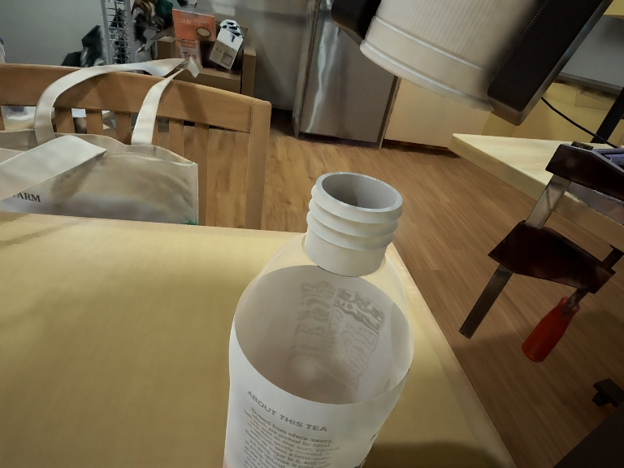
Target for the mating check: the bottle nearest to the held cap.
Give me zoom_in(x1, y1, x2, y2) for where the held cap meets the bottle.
zoom_in(190, 0, 570, 380)
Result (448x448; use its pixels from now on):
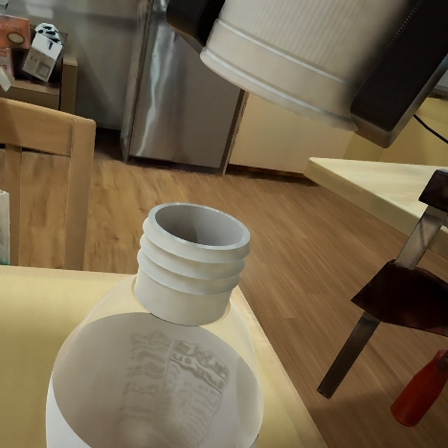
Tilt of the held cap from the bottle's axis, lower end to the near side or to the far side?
Far side
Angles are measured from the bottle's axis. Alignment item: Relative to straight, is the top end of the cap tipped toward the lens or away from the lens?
The top end is tipped 2° toward the lens.
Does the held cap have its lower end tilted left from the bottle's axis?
Yes
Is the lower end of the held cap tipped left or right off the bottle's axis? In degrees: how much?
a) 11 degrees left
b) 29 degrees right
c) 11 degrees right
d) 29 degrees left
a
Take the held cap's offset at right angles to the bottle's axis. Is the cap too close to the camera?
Yes.
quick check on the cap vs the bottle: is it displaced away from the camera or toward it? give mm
toward the camera, 5 mm
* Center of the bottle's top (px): (199, 223)
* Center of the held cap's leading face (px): (278, 91)
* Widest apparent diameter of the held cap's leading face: 175 px
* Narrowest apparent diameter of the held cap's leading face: 25 px
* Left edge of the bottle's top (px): (149, 210)
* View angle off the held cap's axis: 83 degrees
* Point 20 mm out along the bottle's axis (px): (220, 140)
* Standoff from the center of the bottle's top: 32 mm
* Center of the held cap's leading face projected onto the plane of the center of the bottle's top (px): (231, 241)
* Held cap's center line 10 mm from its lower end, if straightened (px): (297, 30)
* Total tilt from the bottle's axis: 11 degrees
